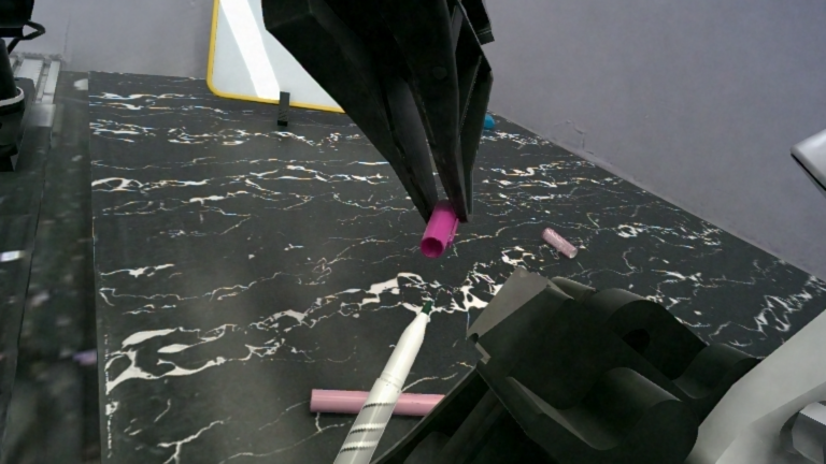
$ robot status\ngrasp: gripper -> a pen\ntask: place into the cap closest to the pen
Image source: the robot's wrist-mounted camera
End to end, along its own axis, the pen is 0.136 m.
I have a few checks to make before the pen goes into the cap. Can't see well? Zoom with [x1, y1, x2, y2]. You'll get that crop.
[350, 210, 530, 390]
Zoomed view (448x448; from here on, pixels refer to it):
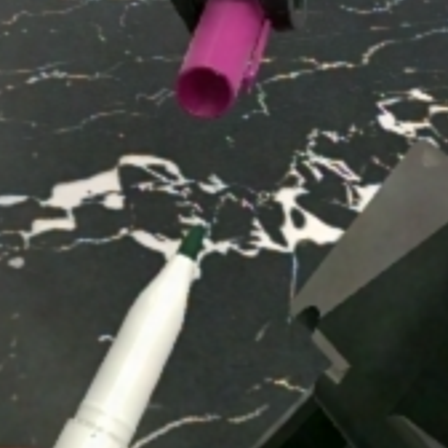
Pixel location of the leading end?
(201, 224)
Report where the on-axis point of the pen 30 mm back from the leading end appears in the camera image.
(117, 397)
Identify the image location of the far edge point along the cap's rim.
(197, 114)
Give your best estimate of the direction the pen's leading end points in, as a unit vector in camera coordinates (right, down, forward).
[0.43, -0.75, 0.50]
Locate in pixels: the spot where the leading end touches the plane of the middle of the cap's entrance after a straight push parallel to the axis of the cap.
(227, 142)
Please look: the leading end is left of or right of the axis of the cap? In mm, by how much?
right, 6.6 mm
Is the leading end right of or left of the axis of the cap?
right
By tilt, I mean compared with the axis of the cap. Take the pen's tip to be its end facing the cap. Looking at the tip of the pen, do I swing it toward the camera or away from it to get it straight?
Away
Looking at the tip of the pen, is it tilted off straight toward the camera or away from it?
Toward
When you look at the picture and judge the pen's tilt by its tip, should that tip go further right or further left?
The tip should go further left.
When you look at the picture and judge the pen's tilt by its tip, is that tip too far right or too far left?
The tip is too far right.
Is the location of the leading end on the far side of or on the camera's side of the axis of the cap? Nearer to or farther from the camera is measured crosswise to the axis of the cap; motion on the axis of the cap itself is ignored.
far side
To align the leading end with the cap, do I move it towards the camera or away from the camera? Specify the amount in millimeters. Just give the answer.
towards, 8.1 mm
